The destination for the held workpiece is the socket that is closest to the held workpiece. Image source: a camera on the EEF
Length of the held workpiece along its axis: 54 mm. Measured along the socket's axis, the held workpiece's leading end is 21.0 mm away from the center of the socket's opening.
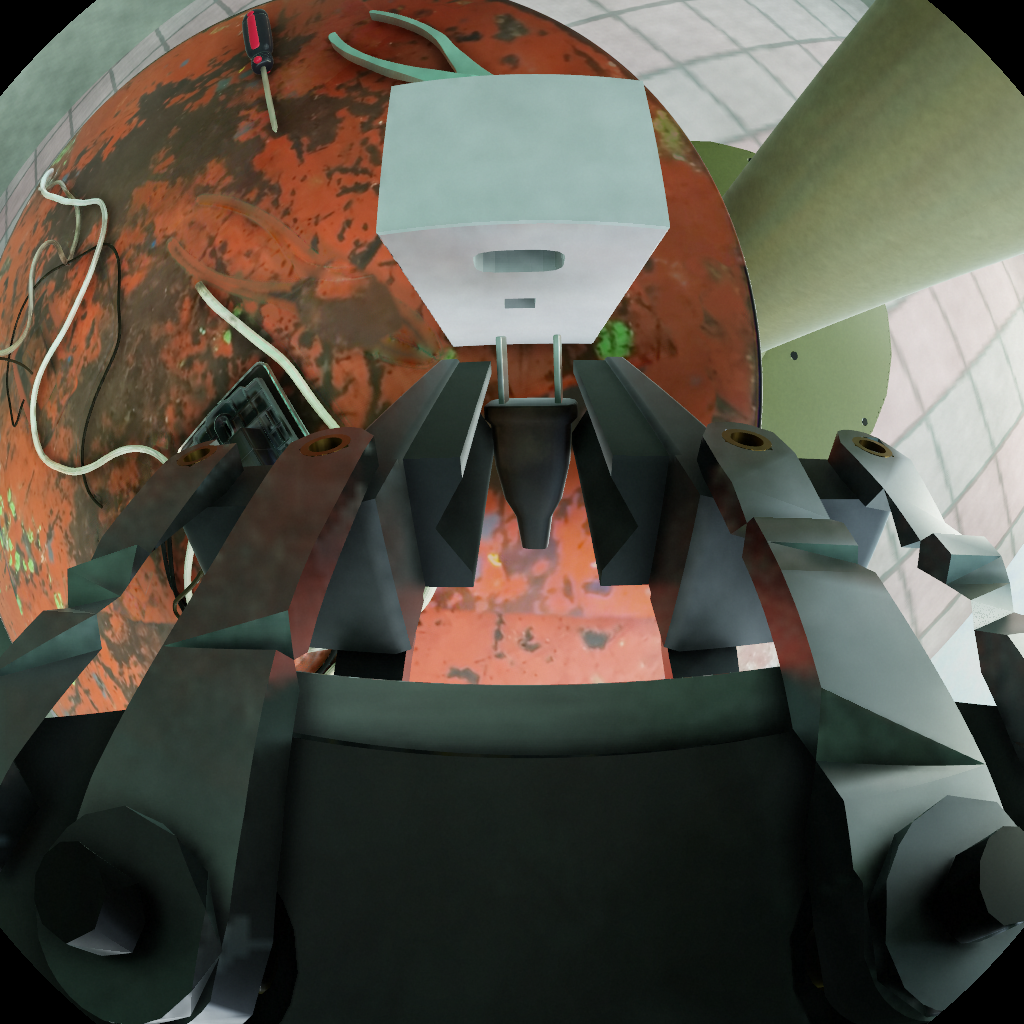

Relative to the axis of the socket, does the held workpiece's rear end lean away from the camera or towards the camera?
Away
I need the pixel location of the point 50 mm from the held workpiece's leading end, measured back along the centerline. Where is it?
(535, 531)
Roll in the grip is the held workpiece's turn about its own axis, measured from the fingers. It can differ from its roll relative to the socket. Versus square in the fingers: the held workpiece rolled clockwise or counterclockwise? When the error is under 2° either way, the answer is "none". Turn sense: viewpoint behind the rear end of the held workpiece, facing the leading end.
Counterclockwise
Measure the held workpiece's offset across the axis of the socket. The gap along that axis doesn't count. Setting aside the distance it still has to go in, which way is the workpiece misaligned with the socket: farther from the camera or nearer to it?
Nearer
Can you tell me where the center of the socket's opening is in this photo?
(519, 261)
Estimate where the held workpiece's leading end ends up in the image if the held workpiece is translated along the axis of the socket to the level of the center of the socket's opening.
(526, 254)
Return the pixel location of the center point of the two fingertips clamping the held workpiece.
(533, 405)
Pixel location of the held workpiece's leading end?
(528, 334)
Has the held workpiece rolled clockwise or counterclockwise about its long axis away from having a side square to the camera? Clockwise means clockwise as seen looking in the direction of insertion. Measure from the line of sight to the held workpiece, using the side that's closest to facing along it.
Counterclockwise
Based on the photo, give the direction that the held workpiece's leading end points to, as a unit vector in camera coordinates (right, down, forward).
[-0.04, -0.92, -0.38]
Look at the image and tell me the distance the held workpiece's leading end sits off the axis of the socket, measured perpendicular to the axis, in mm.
4.7 mm
